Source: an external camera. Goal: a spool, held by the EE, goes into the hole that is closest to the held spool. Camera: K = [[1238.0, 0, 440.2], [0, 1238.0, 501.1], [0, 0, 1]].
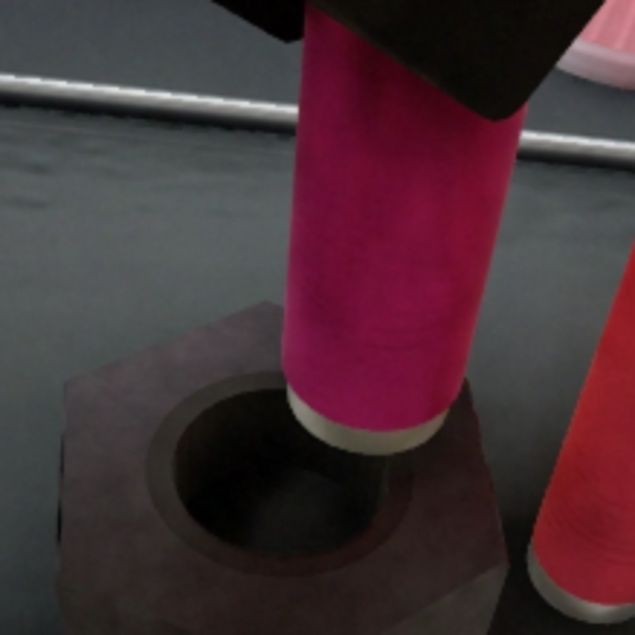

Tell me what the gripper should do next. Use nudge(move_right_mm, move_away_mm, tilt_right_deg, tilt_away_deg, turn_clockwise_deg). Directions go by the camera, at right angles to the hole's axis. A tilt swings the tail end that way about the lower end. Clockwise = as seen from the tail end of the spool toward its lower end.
nudge(-7.7, -10.4, 0, 0, 0)
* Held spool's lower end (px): (368, 395)
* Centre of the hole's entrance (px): (282, 467)
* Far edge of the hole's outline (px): (293, 389)
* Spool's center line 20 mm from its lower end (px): (390, 247)
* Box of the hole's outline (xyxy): [172, 389, 389, 555]
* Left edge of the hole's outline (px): (173, 454)
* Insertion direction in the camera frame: [-0.15, 0.61, 0.77]
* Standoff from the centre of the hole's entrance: 0.9 mm
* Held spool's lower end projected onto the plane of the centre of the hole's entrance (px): (367, 401)
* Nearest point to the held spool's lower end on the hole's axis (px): (282, 461)
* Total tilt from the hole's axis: 0 deg
